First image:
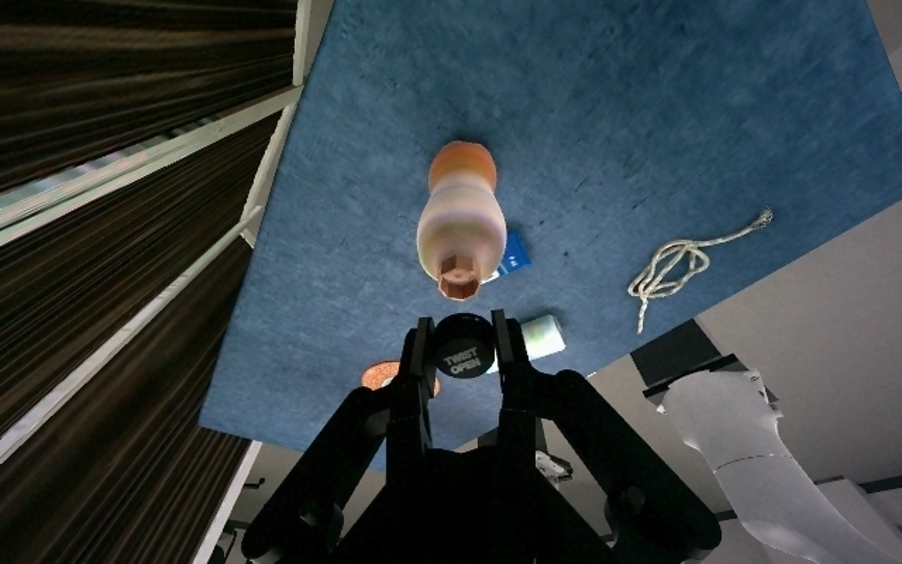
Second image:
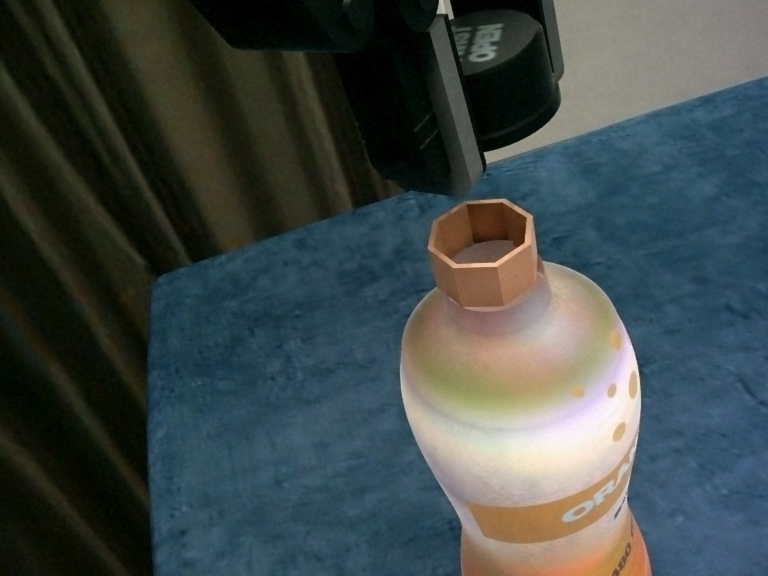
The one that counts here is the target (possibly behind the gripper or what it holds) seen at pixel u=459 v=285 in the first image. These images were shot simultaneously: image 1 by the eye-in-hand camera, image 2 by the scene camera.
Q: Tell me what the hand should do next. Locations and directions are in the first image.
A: Swing the held cap's tail end 6 deg away from the viewer, pivoting on its leading end. Move the held cap 2.6 mm to the left and 5.8 mm toward the viewer. Then slide it straight on.
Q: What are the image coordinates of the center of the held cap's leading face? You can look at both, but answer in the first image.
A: [464, 335]
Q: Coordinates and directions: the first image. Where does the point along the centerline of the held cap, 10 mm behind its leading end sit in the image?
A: [464, 349]
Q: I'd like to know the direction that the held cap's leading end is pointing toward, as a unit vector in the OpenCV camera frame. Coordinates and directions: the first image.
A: [0.03, -0.56, 0.82]
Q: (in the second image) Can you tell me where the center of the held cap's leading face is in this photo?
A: [486, 112]
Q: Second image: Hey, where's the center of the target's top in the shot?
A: [480, 231]
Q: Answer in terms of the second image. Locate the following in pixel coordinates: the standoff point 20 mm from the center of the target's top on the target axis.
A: [468, 167]
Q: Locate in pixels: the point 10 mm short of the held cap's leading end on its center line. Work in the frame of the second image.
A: [475, 71]
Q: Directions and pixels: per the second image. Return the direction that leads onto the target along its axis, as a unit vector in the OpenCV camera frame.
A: [0.21, 0.71, 0.67]
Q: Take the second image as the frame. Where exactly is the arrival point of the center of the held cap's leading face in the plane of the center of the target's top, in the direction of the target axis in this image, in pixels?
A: [505, 232]
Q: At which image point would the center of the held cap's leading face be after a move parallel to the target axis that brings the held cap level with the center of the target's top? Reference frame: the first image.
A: [463, 292]
